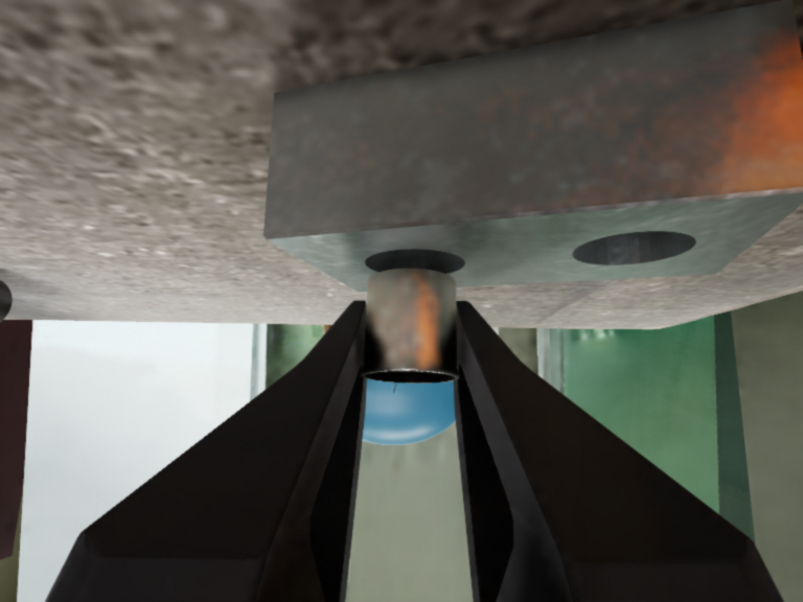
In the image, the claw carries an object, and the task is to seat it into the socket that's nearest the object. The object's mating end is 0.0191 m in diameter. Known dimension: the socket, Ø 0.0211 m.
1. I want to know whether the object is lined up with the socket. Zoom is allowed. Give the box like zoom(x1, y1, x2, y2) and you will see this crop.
zoom(290, 180, 520, 410)
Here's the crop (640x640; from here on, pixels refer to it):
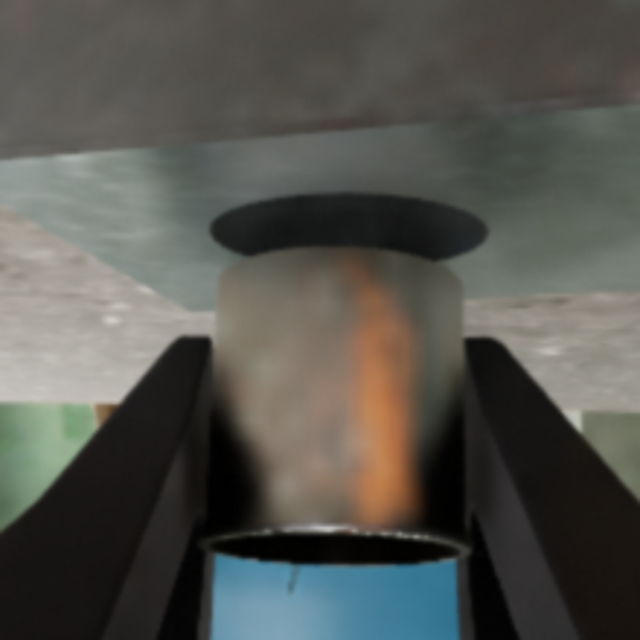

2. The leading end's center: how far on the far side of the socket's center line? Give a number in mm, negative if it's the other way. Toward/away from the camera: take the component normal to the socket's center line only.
3.1

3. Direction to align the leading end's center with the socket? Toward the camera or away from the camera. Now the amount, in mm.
Toward, 3.1 mm

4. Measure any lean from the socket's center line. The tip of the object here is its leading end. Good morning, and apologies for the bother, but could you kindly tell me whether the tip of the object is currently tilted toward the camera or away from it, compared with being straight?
Away

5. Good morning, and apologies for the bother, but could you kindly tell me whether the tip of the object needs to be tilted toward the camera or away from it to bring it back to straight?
Toward
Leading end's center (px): (339, 286)
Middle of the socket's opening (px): (348, 234)
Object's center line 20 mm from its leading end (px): (334, 544)
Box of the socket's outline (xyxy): [210, 193, 488, 269]
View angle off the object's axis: 72°
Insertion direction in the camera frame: [0.02, -0.98, 0.20]
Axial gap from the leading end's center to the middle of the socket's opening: 3.3 mm
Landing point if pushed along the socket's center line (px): (340, 245)
